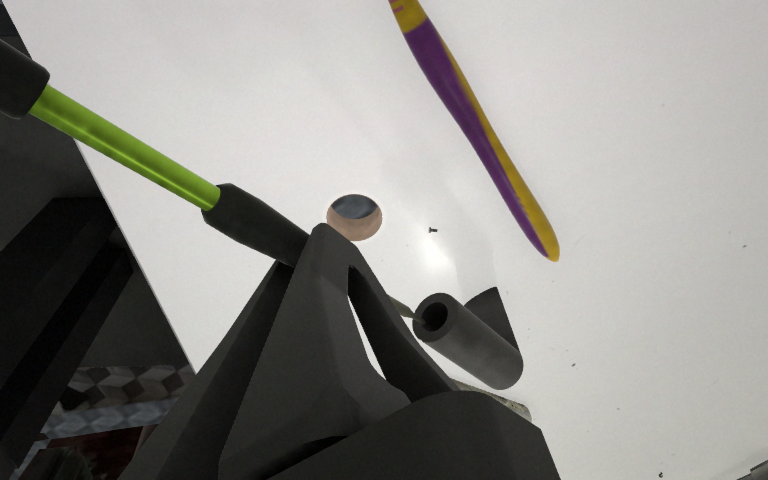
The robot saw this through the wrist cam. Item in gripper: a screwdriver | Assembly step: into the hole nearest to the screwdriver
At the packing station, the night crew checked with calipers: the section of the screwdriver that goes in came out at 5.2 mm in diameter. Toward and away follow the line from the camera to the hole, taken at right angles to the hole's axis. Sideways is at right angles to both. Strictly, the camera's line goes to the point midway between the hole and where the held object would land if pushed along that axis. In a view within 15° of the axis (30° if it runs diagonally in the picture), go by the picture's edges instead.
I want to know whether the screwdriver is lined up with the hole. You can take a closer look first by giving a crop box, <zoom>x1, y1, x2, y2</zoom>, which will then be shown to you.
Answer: <zoom>370, 280, 470, 380</zoom>
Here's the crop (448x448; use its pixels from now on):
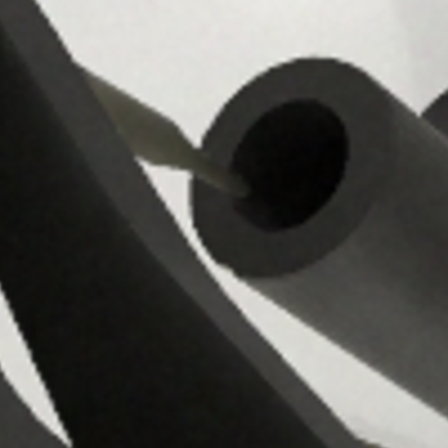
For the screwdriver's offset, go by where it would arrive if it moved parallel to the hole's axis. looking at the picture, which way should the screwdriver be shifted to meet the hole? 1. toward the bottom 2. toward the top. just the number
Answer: 2
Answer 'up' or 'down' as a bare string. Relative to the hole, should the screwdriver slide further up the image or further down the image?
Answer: up
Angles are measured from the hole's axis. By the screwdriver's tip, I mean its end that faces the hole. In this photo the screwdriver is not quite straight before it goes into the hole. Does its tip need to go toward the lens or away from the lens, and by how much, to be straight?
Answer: Toward the lens, 5°
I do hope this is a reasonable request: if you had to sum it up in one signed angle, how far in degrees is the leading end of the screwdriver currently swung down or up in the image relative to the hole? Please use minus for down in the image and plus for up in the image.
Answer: +3°
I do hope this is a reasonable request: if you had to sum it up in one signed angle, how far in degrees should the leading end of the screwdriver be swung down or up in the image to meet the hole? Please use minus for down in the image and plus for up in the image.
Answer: -3°
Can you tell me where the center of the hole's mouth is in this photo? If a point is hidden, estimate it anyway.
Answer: (287, 164)
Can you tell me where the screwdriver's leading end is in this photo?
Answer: (248, 193)
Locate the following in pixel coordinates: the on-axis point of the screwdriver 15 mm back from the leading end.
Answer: (134, 127)
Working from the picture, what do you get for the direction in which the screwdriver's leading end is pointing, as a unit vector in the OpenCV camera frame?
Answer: [0.59, 0.42, 0.69]
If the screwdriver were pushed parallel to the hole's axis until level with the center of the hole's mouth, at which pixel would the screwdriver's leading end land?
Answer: (261, 202)
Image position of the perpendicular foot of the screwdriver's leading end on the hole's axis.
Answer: (274, 155)
